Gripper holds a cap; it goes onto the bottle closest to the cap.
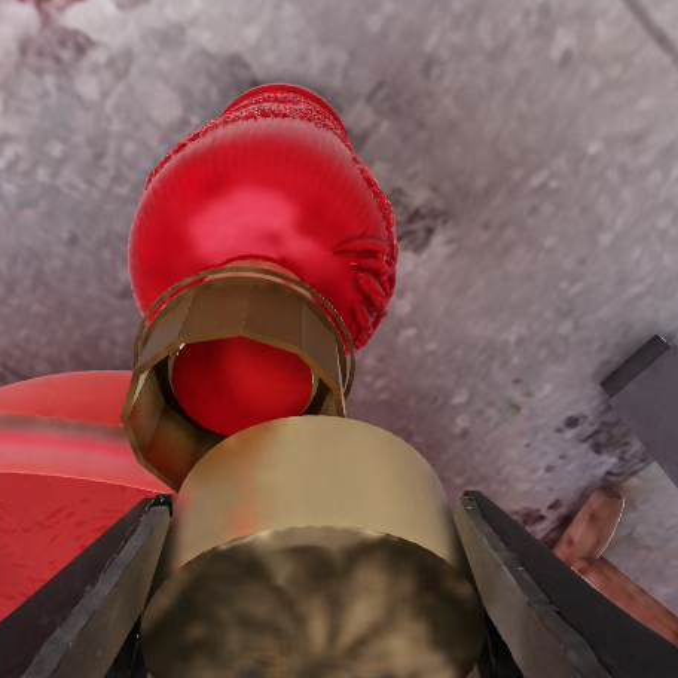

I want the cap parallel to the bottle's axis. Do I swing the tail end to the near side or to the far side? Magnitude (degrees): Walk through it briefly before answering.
If it were straight, the cap would be seen about 49° from end-on
It's seen about 48° from end-on
Its tail end leans 49 - 48 = 1° to the near side, so its leading end points to the far side
Answer: Far side, 1 degree
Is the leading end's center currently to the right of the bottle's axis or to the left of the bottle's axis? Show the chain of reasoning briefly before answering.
Leading end at (311, 522), bottle at (235, 426)
Gap along the axis ≈ 12.2 mm
Pushed straight on, it lands at (311, 471)
Its miss has a component of 78.4 px right
Scale that way ≈ 5.25 px/mm
Offset = 78.4 / 5.25 = 14.9 mm
Answer: Right
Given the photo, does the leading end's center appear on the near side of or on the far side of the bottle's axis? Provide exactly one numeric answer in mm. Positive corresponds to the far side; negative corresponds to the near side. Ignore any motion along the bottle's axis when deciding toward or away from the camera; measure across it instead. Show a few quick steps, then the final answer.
Leading end at (311, 522), bottle at (235, 426)
Gap along the axis ≈ 12.2 mm
Pushed straight on, it lands at (311, 471)
Its miss has a component of 40.5 px to the far side
Scale that way ≈ 4.03 px/mm
Offset = 40.5 / 4.03 = 10.0 mm
Answer: +10.0
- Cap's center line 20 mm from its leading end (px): (314, 634)
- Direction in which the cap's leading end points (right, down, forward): [-0.03, -0.44, 0.90]
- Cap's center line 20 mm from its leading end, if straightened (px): (313, 635)
